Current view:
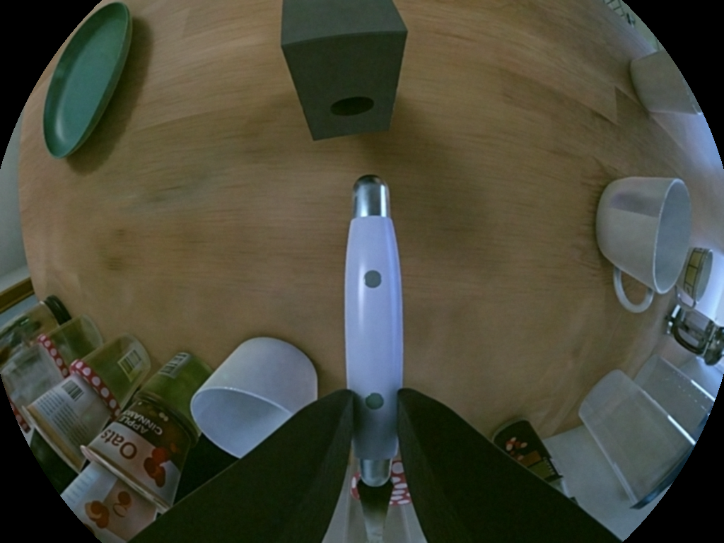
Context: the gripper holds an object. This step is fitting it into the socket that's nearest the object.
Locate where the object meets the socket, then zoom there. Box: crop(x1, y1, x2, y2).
crop(190, 40, 510, 360)
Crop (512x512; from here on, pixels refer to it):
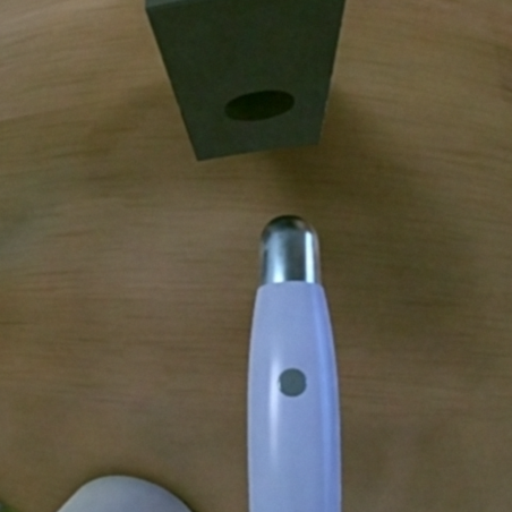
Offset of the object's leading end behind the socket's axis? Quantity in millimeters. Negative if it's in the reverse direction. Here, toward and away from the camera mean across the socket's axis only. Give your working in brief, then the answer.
Leading end at [288, 217], socket at [259, 106]
Gap along the axis ≈ 34.2 mm
Pushed straight in, it lands at [265, 99]
Its miss has a component of 6.3 px toward the viewer
Scale that way ≈ 2.31 px/mm
Offset = 6.3 / 2.31 = 2.7 mm
Answer: -2.7
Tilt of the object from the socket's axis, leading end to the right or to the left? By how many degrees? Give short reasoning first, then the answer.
Leading end at [288, 217]
50 mm back along its center line: [294, 453]
If it were straight, that would be at [325, 446]
The difference has a component of 30.4 px to the left
At about 5.06 px/mm, that's 30.4 / 5.06 = 6.0 mm
Its rear end leans asin(6.0 / 50) = 7° that way, so its leading end points to the right
Answer: 7° right
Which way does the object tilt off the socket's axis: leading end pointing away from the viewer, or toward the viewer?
Away
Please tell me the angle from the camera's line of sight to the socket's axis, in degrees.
52
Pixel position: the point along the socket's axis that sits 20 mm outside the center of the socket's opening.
[271, 170]
